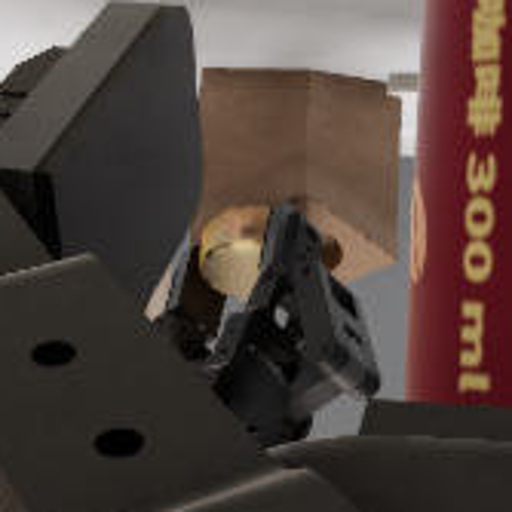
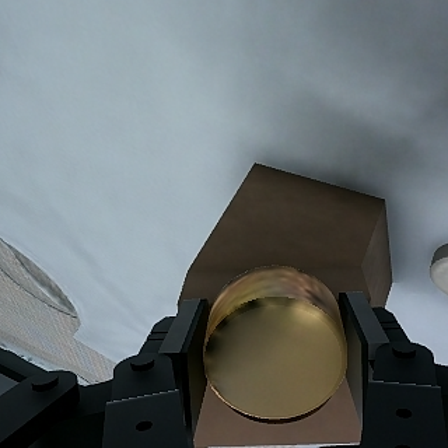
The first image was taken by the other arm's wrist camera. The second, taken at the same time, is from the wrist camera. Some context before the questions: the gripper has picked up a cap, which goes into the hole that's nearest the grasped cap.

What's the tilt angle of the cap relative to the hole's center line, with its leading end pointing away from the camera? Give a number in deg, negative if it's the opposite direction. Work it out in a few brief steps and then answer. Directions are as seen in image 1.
If it were straight, the cap would be seen about 55° from end-on
It's seen about 52° from end-on
Its tail end leans 55 - 52 = 3° towards the camera, so its leading end points away from the camera
Final answer: +3
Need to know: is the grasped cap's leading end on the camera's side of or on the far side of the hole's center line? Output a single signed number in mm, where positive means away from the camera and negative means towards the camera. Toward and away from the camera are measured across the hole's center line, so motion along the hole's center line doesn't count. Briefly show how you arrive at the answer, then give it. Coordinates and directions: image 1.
Image 1: leading end at (253, 235), hole at (292, 253)
Image 2: leading end at (274, 324), hole at (275, 377)
Let g be the gap along the axis, d the offset away from image 1's camera, and s the offset to the right in image 1
s ≈ -16.1 mm
In image 1 it looks -6.5 mm out along the axis: 0.83 g + 0.56 d + 0.01 s = -6.5
In image 2 it looks -0.3 mm across the axis (right is positive): -0.63 d + 0.78 s = -0.3
Solving: g = 5.5 mm, d = -19.5 mm
Final answer: -19.5
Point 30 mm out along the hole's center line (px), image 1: (292, 314)
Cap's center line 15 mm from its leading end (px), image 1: (251, 265)
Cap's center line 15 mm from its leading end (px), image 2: (275, 354)
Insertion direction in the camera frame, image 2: [-0.01, -0.37, 0.93]
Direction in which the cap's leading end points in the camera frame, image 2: [-0.02, -0.33, 0.94]
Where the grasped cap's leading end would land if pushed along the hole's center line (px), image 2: (274, 314)
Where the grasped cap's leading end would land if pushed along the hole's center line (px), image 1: (253, 224)
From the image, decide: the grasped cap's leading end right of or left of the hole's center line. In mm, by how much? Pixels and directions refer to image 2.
Left, 0.4 mm
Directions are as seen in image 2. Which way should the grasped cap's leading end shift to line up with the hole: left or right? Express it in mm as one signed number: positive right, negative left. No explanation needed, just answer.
+0.4
